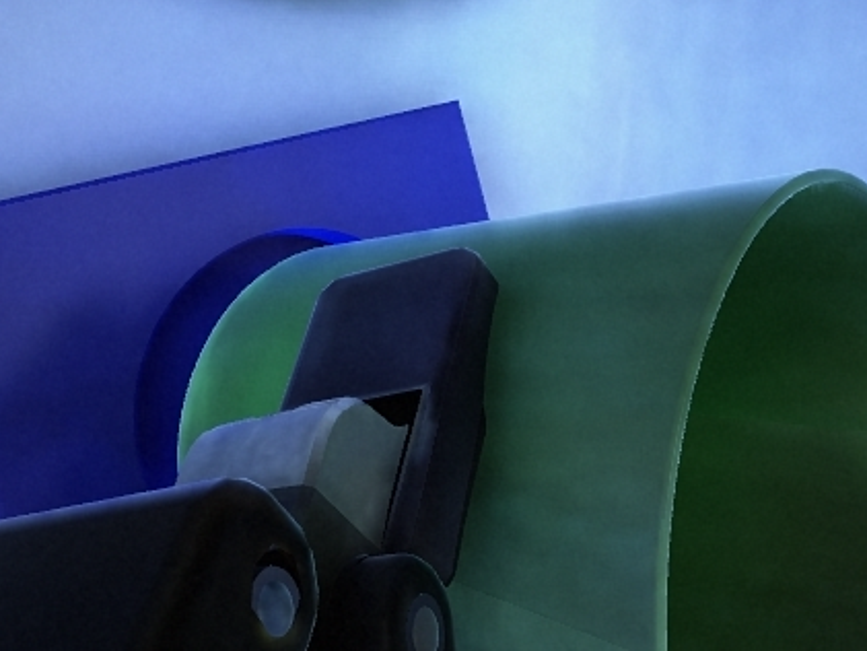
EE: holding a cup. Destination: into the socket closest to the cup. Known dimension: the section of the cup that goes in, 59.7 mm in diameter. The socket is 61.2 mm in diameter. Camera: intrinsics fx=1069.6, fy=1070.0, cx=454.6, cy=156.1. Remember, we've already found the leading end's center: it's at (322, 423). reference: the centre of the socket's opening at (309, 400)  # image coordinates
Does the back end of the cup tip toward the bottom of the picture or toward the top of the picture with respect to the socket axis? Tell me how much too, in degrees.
down, 2°
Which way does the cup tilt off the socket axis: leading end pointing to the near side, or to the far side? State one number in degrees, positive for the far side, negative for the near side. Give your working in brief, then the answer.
Leading end at (322, 423)
50 mm back along its center line: (582, 474)
If it were straight, that would be at (493, 451)
The difference has a component of 104.1 px to the far side
At about 6.53 px/mm, that's 104.1 / 6.53 = 15.9 mm
Its back end leans asin(15.9 / 50) = 19° that way, so its leading end points to the near side
Answer: -19
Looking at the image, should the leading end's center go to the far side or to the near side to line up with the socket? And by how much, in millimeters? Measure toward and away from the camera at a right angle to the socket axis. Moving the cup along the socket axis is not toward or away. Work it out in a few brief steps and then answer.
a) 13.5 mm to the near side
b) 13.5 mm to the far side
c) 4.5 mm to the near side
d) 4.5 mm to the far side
Leading end at (322, 423), socket at (309, 400)
Gap along the axis ≈ 16.9 mm
Pushed straight in, it lands at (282, 417)
Its miss has a component of 23.7 px to the near side
Scale that way ≈ 5.3 px/mm
Offset = 23.7 / 5.3 = 4.5 mm
Answer: d
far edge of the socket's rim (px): (456, 422)
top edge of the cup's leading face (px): (354, 250)
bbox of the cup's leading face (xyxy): [172, 247, 439, 608]
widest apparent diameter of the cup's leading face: 365 px
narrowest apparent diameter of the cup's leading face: 260 px
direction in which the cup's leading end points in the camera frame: [-0.75, 0.03, 0.66]
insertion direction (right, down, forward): [-0.52, 0.14, 0.84]
